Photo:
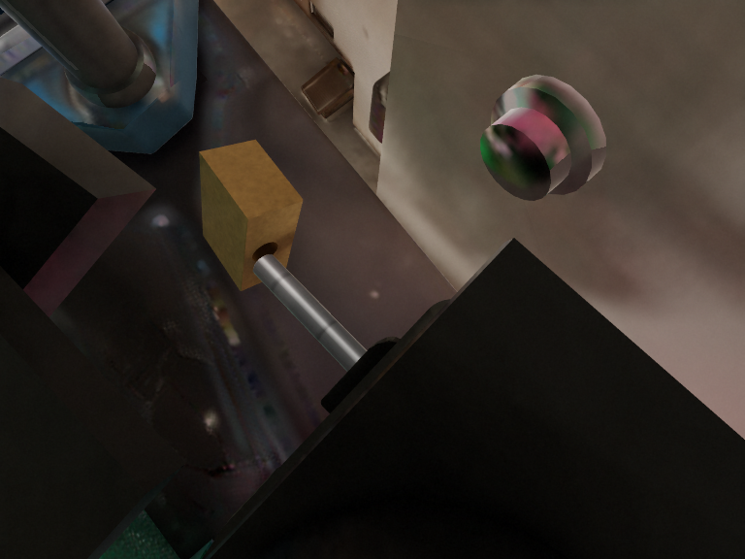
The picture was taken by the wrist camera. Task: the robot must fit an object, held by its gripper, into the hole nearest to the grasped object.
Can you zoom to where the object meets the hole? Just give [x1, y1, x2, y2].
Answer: [220, 220, 350, 350]
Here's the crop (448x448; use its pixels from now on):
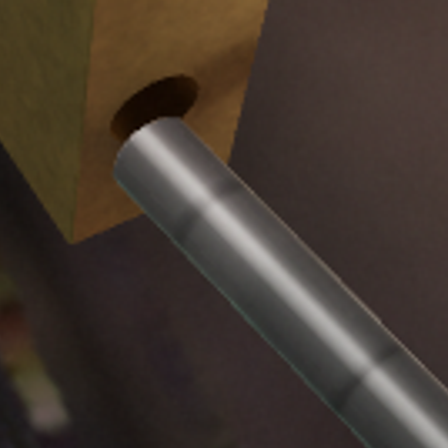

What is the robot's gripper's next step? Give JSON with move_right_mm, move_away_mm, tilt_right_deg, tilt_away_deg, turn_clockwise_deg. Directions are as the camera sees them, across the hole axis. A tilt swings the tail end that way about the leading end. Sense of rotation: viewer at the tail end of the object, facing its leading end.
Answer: {"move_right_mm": 3.6, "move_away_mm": -1.7, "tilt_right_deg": -8, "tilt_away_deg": 0, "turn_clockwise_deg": 0}

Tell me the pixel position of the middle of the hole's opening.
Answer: (155, 109)

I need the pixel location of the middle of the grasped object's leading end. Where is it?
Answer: (146, 147)

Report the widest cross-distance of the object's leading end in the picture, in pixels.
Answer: 90

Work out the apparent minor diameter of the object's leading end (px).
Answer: 41

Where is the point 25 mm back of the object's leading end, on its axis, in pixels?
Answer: (279, 285)

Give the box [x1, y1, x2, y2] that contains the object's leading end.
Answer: [109, 113, 181, 180]

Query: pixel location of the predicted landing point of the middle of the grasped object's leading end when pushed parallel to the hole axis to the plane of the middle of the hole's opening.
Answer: (134, 130)

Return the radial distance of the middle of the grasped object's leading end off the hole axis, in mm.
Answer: 4.0
